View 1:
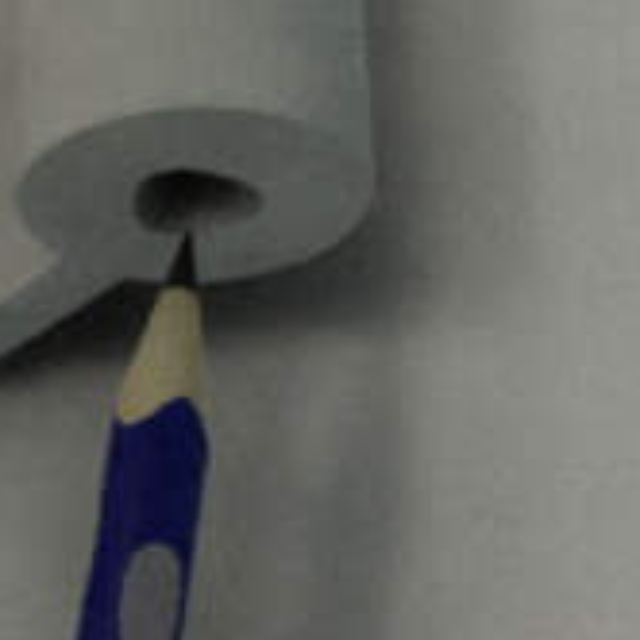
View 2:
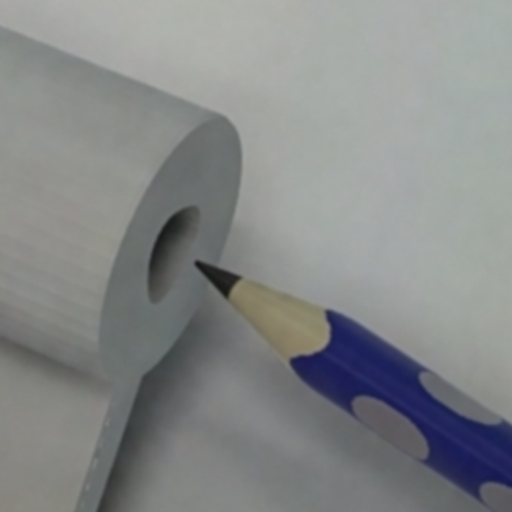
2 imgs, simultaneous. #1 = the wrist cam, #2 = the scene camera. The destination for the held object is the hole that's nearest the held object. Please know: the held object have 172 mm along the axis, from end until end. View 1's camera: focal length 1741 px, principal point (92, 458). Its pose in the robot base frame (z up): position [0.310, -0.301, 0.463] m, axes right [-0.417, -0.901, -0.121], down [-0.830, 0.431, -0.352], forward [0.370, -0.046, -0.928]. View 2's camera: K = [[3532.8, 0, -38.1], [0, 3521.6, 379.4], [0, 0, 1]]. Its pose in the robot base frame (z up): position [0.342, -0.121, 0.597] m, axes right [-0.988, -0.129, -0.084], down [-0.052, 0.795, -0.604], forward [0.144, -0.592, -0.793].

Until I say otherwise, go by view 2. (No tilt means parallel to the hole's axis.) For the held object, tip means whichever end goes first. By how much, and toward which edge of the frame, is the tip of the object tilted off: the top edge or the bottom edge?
10° toward the top edge
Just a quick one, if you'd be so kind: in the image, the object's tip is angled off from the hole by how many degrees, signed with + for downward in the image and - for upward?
-10°
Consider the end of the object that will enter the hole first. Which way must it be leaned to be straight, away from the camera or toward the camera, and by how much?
Toward the camera, 3°
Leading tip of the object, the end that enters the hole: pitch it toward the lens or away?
Toward the lens
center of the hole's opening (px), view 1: (192, 203)
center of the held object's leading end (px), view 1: (189, 233)
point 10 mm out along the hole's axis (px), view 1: (196, 327)
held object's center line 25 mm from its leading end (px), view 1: (135, 568)
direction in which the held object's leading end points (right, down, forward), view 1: [0.16, -0.95, 0.27]
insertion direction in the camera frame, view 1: [0.00, -0.93, 0.36]
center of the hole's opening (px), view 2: (171, 251)
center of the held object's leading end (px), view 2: (195, 262)
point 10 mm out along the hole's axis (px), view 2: (269, 292)
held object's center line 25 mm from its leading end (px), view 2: (418, 411)
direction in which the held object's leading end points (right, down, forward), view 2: [-0.74, -0.53, 0.41]
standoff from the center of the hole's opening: 2.6 mm
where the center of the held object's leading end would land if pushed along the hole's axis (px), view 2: (170, 251)
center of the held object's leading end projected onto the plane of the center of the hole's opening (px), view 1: (188, 201)
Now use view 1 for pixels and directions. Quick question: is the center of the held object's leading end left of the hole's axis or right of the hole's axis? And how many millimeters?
left, 0.3 mm
